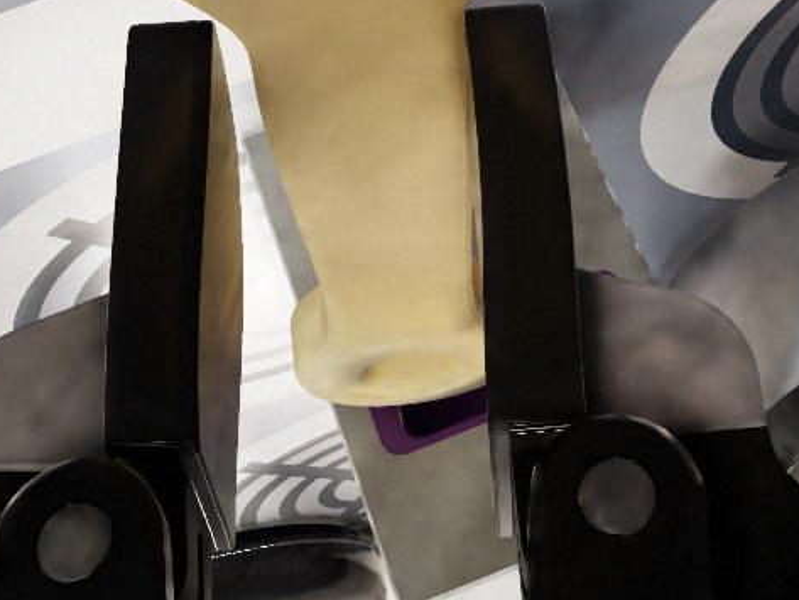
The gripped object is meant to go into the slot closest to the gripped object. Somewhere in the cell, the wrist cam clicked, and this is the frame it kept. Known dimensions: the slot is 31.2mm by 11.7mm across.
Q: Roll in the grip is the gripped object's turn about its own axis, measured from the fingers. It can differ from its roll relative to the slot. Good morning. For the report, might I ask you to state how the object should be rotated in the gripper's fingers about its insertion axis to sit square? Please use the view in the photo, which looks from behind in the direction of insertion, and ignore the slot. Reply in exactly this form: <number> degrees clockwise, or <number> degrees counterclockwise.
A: 4 degrees clockwise
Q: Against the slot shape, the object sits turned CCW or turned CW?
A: CW
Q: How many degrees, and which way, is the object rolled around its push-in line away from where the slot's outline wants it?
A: 12° clockwise.
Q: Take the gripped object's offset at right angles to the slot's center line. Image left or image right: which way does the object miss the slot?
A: Image left
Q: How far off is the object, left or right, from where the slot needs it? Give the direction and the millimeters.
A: 12 mm left
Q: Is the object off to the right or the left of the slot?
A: It's off to the left.
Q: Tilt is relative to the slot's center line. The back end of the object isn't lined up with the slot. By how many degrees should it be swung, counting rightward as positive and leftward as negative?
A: -4°
